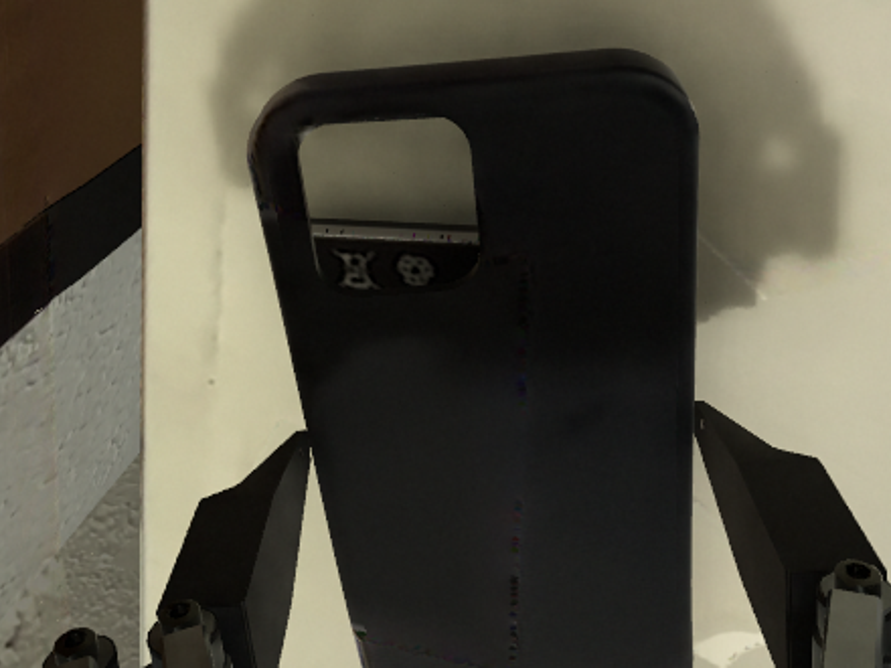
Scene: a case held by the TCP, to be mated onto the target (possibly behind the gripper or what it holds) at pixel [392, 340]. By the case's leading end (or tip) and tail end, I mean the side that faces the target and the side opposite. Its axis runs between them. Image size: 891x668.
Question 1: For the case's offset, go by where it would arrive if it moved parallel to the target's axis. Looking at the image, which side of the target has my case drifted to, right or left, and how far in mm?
Right, 27 mm
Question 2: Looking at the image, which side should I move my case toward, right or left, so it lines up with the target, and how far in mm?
Left, 27 mm
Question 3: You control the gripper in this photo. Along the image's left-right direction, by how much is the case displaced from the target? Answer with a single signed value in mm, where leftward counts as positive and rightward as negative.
-27 mm
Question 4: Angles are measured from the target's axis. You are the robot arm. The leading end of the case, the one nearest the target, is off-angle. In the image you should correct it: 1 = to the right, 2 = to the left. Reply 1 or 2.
1
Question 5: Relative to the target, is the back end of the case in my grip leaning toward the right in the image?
Yes
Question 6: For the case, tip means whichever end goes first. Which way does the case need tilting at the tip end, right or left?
Right
